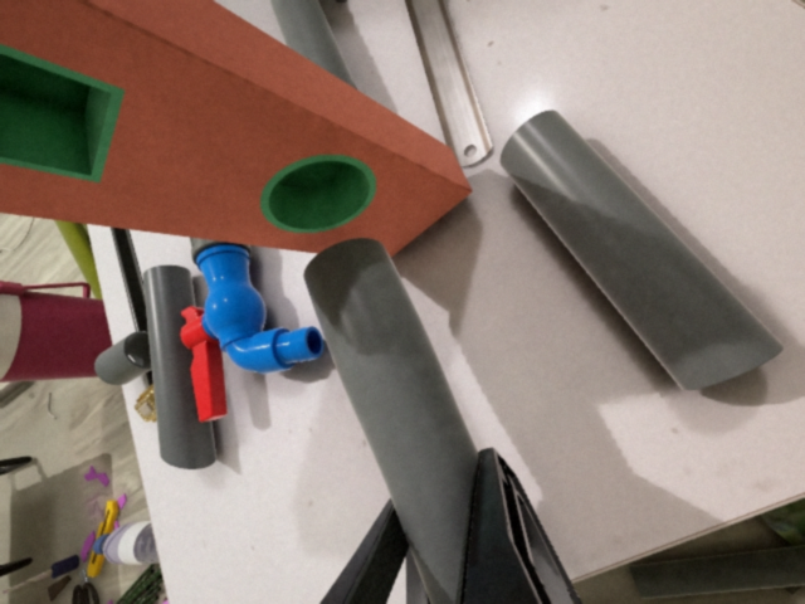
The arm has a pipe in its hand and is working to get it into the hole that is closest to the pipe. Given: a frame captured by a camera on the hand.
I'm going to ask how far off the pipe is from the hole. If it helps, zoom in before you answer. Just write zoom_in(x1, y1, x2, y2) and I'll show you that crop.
zoom_in(150, 114, 640, 604)
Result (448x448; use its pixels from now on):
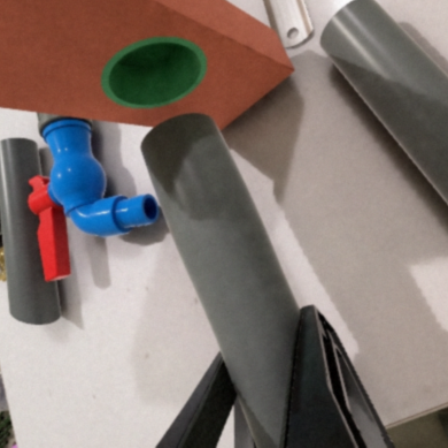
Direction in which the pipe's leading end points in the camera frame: [-0.40, -0.85, 0.34]
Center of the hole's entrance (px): (156, 77)
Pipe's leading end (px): (179, 137)
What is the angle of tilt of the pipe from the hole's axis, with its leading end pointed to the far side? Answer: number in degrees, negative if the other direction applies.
3
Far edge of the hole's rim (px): (165, 101)
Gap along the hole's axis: 17.3 mm
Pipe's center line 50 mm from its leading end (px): (231, 261)
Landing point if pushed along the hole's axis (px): (166, 100)
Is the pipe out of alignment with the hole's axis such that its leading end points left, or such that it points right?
Left
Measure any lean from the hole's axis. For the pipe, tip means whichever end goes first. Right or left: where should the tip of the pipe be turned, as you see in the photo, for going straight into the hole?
right
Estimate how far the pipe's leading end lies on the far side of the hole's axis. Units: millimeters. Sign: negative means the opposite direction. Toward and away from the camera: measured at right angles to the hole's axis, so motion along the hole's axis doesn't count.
15.5
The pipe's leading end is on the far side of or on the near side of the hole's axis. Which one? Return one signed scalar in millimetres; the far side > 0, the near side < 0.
15.5
